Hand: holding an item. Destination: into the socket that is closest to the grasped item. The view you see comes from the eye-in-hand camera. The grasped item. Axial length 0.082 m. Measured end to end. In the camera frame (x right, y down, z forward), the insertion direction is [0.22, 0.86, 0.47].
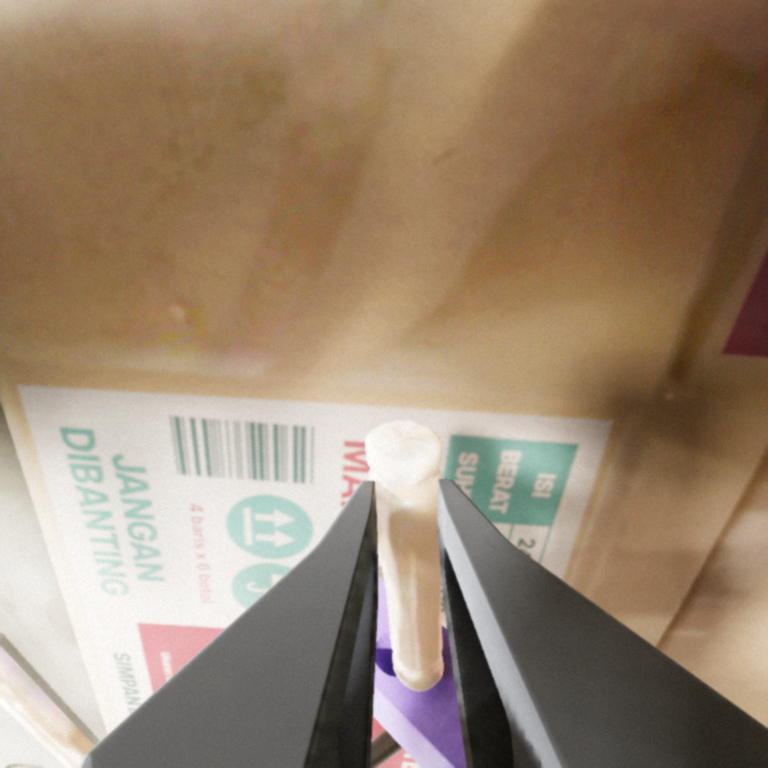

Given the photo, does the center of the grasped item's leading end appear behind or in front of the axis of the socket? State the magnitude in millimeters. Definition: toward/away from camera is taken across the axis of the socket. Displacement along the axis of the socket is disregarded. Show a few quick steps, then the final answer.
Leading end at (418, 666), socket at (396, 651)
Gap along the axis ≈ 1.5 mm
Pushed straight in, it lands at (419, 669)
Its miss has a component of 25.0 px toward the viewer
Scale that way ≈ 3.09 px/mm
Offset = 25.0 / 3.09 = 8.1 mm
So: 8.1 mm in front

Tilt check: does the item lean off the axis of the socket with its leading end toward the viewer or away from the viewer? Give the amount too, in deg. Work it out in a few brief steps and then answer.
Leading end at (418, 666)
50 mm back along its center line: (409, 545)
If it were straight, that would be at (380, 547)
The difference has a component of 6.4 px toward the viewer
At about 2.99 px/mm, that's 6.4 / 2.99 = 2.1 mm
Its rear end leans asin(2.1 / 50) = 2° that way, so its leading end points away from the viewer
So: 2 deg away

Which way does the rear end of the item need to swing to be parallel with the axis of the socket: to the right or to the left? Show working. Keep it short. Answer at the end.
Leading end at (418, 666)
50 mm back along its center line: (409, 545)
If it were straight, that would be at (380, 547)
The difference has a component of 27.8 px to the right
At about 4.04 px/mm, that's 27.8 / 4.04 = 6.9 mm
Its rear end leans asin(6.9 / 50) = 8° that way, so its leading end points to the left
So: Left

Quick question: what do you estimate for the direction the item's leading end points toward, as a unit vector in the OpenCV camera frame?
[0.07, 0.87, 0.49]

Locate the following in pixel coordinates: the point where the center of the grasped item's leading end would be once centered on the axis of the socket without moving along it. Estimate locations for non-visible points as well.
(395, 648)
